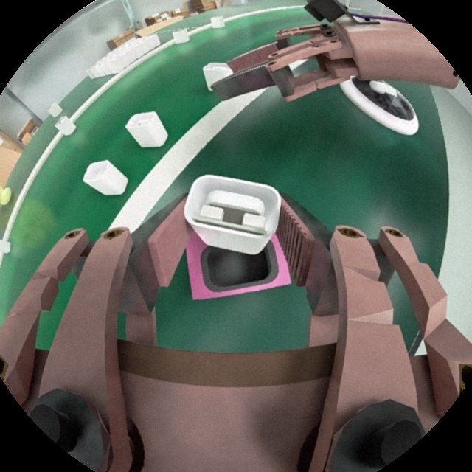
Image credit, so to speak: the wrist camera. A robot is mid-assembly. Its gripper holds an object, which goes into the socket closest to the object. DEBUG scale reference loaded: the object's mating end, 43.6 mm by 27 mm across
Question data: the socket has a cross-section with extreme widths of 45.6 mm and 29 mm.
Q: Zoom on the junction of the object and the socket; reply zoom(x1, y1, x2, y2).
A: zoom(170, 160, 340, 330)
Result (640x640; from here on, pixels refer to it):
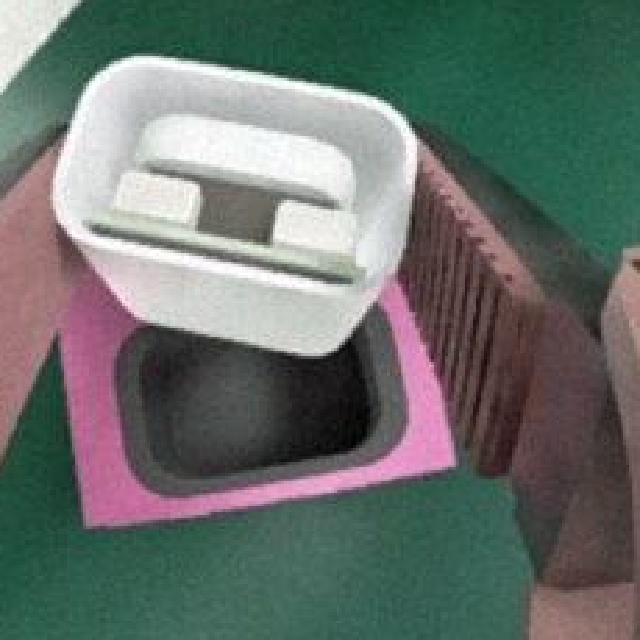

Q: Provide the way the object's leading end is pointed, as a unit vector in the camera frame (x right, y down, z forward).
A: [0.01, 0.26, 0.96]

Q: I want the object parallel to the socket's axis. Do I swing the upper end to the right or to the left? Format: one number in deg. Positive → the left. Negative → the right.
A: 5.0

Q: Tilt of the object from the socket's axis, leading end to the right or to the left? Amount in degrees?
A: 5.0° left

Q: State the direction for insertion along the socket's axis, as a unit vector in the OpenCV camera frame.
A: [0.10, 0.24, 0.97]

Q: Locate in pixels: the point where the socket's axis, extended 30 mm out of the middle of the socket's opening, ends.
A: (241, 374)

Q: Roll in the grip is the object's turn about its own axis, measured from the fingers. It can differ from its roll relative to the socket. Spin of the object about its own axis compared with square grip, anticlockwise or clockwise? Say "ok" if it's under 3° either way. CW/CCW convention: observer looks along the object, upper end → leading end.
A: clockwise

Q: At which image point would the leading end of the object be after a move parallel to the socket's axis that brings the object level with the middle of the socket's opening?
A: (247, 286)

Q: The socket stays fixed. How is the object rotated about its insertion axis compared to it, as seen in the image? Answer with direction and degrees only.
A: clockwise 22.3 degrees

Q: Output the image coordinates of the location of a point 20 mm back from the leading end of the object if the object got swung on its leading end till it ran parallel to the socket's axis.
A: (228, 238)

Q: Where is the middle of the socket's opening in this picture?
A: (258, 392)

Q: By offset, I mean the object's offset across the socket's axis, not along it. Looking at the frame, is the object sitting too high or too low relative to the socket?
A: Too high

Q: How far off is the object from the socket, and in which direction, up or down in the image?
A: 21.0 mm up

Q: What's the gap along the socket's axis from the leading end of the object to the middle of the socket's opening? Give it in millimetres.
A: Can't tell exactly when looking along the axis: about 7 to 21 mm. A side view would settle it.

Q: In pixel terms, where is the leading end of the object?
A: (241, 271)
